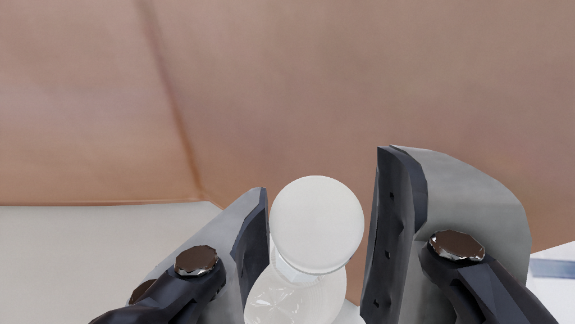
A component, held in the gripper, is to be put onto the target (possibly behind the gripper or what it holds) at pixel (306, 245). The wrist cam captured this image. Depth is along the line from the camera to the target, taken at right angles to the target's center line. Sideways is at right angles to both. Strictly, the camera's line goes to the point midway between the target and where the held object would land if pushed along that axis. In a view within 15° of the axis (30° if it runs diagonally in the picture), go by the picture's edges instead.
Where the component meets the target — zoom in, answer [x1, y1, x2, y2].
[230, 190, 360, 320]
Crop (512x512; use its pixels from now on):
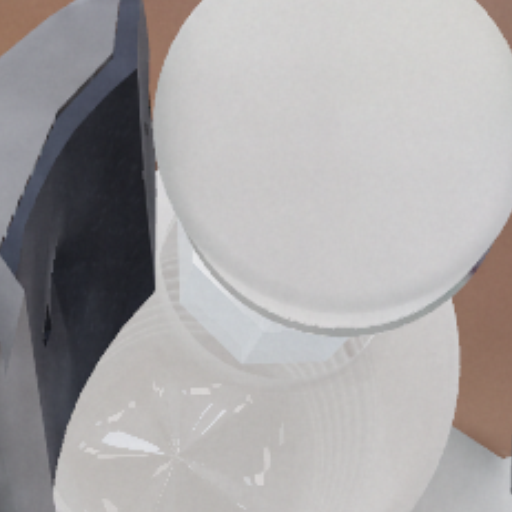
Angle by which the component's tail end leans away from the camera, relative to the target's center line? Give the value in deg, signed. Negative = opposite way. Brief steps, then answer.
Bottom at [337, 159]
20 mm back along its center line: [336, 111]
If it were straight, that would be at [385, 77]
The difference has a component of 50.8 px toward the camera
At about 11.06 px/mm, that's 50.8 / 11.06 = 4.6 mm
Its tail end leans asin(4.6 / 20) = 13° that way, so its bottom points away from the camera
Answer: -13
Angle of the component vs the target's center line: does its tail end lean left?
Yes
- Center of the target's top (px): [301, 216]
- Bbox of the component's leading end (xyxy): [172, 1, 507, 336]
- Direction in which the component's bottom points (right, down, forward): [0.09, 0.41, 0.91]
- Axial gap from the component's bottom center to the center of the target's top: 19.2 mm
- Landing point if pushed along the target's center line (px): [303, 217]
